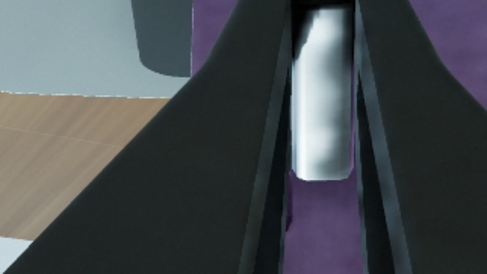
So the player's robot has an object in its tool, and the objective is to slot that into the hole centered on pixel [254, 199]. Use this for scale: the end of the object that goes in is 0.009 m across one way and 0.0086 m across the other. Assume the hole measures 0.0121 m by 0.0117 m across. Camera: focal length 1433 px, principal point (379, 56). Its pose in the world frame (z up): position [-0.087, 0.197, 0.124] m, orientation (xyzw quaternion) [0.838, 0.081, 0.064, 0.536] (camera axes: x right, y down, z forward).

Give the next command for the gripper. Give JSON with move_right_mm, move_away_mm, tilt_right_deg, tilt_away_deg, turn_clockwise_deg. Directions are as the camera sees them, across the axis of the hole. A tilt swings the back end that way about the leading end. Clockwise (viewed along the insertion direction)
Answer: {"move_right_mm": -11.2, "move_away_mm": 4.4, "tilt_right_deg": -11, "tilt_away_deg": -23, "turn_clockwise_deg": 2}
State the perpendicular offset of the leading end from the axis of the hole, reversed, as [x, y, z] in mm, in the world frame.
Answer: [-11.6, -2.9, -1.1]
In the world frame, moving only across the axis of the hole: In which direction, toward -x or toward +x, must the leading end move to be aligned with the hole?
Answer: -x
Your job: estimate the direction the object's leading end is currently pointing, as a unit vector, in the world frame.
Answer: [0.15, -0.89, 0.42]
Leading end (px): (322, 160)
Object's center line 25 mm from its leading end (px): (323, 23)
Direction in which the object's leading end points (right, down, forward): [-0.03, 0.76, 0.65]
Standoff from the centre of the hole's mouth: 0.0191 m
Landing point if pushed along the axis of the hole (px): (331, 204)
